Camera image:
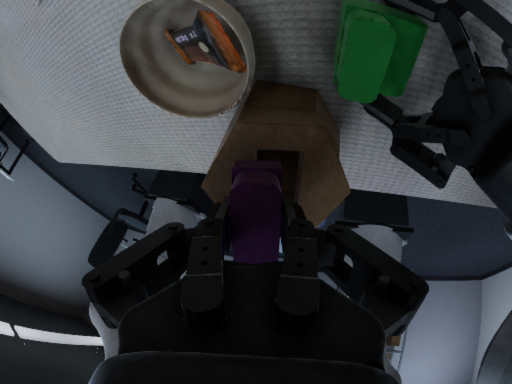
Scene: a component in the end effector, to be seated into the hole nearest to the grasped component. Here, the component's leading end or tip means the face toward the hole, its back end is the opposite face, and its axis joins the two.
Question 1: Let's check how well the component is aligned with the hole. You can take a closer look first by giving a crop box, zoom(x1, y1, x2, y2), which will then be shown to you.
zoom(170, 120, 360, 310)
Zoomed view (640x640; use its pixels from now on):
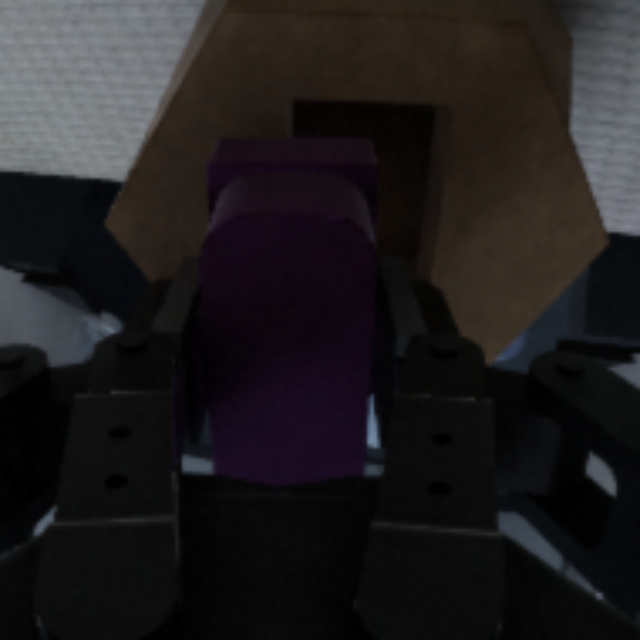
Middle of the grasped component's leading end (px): (294, 278)
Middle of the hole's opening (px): (362, 234)
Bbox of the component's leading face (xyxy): [217, 136, 371, 398]
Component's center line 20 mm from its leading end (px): (291, 323)
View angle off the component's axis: 26°
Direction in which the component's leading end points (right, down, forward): [0.03, -0.39, 0.92]
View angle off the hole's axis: 34°
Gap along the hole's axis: 17.3 mm
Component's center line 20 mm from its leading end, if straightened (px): (289, 340)
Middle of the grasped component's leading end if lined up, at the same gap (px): (364, 279)
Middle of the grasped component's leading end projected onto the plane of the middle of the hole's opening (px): (297, 233)
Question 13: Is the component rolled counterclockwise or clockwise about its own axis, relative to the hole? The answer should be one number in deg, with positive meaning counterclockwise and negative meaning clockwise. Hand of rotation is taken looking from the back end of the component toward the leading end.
1
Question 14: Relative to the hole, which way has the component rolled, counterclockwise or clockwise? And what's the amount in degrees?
Counterclockwise, 1°
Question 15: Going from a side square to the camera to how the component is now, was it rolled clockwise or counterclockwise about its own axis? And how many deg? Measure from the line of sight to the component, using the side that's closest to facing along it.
Counterclockwise, 3°
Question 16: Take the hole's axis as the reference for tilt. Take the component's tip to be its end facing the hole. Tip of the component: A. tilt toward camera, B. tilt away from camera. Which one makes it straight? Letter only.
A
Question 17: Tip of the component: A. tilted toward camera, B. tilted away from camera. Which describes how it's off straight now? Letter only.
B
